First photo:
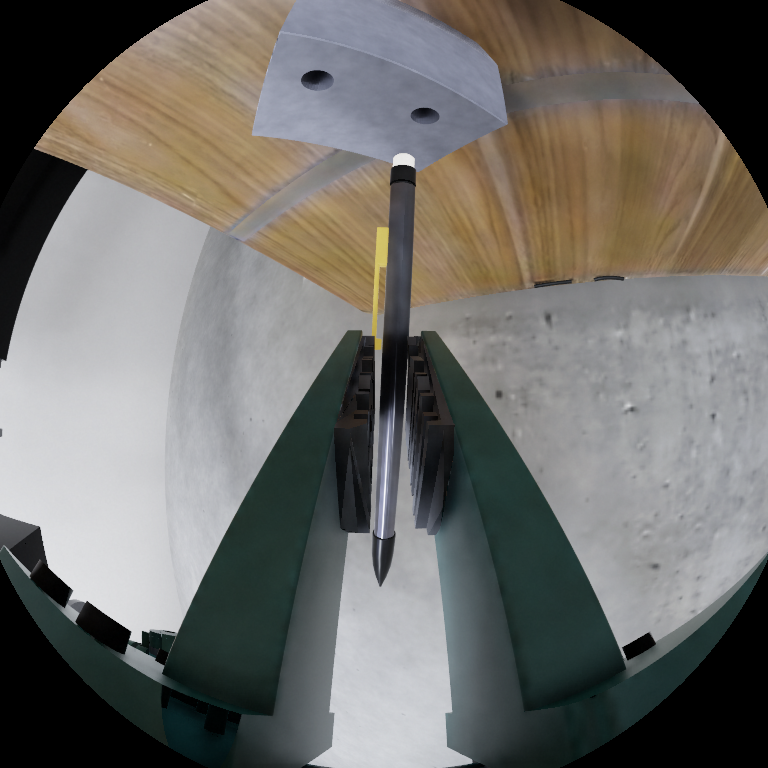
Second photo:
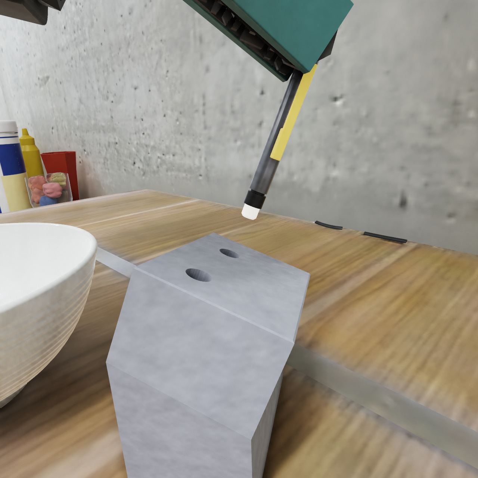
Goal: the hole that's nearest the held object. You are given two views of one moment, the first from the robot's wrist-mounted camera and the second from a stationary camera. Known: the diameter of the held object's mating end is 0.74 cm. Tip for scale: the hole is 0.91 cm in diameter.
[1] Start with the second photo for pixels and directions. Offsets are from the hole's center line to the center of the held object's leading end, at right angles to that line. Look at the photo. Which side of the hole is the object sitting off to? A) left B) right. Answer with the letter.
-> B

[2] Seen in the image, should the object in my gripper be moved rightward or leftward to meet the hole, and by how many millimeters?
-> Leftward, 2 mm

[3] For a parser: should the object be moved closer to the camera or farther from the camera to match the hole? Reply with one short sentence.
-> It should be moved farther from the camera.

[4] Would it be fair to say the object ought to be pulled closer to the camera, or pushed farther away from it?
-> pushed

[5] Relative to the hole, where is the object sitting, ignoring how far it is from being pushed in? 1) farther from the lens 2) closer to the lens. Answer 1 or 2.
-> 2
